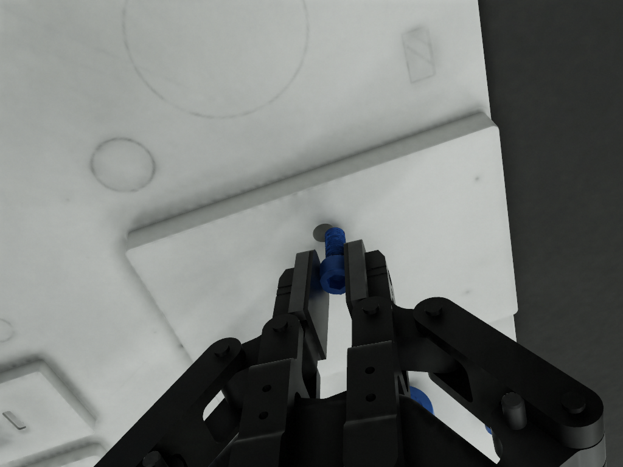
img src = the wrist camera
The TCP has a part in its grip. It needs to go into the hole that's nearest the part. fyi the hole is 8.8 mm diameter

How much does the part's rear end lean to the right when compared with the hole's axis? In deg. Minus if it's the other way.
-9

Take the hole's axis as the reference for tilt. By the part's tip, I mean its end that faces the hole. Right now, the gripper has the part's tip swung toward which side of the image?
Right

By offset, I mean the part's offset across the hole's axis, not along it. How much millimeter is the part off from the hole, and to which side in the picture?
4 mm to the right

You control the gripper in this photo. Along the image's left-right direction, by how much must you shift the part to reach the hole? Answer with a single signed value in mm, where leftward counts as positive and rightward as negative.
+4 mm

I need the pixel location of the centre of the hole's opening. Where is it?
(324, 233)

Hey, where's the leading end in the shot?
(334, 234)

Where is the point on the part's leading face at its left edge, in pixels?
(324, 236)

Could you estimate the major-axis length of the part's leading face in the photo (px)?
20 px

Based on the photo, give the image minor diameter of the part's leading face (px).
16 px

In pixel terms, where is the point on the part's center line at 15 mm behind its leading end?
(336, 258)

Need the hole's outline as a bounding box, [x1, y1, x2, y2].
[313, 224, 334, 242]

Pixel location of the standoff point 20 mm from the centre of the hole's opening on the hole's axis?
(333, 263)

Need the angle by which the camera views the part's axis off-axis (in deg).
38°

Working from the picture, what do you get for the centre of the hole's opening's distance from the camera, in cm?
24.1 cm

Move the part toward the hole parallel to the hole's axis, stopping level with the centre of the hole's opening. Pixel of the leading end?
(333, 231)

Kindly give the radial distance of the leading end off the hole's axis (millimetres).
4 mm
